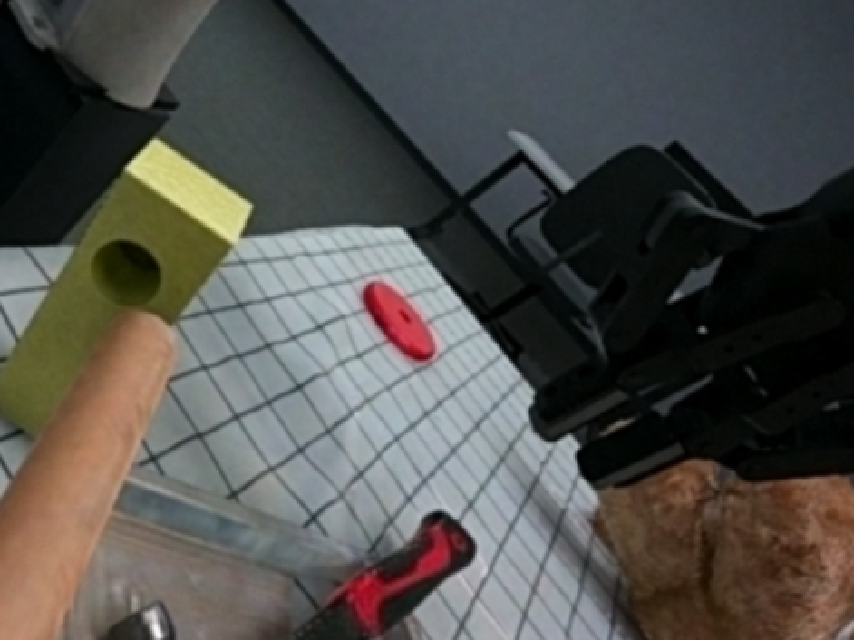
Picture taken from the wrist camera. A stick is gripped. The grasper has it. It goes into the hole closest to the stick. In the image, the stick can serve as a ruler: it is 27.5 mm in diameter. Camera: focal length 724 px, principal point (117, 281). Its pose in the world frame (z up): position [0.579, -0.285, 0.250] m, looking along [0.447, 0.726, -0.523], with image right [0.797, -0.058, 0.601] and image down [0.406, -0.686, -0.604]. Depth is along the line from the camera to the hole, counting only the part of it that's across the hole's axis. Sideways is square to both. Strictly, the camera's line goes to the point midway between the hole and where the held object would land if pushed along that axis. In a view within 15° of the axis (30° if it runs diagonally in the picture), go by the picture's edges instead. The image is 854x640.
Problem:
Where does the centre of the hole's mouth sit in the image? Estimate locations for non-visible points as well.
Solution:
(125, 274)

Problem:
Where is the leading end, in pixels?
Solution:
(142, 342)

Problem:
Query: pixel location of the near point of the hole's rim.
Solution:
(142, 246)

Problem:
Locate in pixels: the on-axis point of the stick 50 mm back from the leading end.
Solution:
(97, 428)

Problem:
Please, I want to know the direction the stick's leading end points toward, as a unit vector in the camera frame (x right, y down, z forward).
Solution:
[0.30, -0.45, 0.84]

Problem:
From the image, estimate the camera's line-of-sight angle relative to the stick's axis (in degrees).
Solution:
36°

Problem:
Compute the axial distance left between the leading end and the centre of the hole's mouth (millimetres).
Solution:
27.3 mm

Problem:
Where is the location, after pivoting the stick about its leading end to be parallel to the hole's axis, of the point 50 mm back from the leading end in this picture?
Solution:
(96, 425)

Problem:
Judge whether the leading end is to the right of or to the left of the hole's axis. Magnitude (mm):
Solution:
right, 19.1 mm

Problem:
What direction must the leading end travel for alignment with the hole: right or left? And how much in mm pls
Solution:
left, 19.1 mm

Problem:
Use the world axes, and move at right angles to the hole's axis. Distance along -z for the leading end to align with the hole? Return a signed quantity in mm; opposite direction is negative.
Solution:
-0.4

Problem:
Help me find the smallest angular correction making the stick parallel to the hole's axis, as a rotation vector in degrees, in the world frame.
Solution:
[-1, 0, -1]

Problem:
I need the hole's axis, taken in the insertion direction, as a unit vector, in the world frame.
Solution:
[0.45, 0.89, 0.00]

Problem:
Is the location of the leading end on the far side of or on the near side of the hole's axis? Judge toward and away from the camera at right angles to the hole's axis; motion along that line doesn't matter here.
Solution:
far side

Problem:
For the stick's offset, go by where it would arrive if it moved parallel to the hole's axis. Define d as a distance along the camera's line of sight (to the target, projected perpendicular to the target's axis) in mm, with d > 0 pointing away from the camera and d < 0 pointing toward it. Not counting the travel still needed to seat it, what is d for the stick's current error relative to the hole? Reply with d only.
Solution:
4.4

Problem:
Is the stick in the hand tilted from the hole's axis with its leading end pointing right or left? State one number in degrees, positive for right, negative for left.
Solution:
-1

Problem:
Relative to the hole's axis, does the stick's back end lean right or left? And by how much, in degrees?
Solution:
right, 1°

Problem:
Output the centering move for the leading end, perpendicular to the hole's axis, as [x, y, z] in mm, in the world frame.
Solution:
[-17.5, 8.8, 0.4]
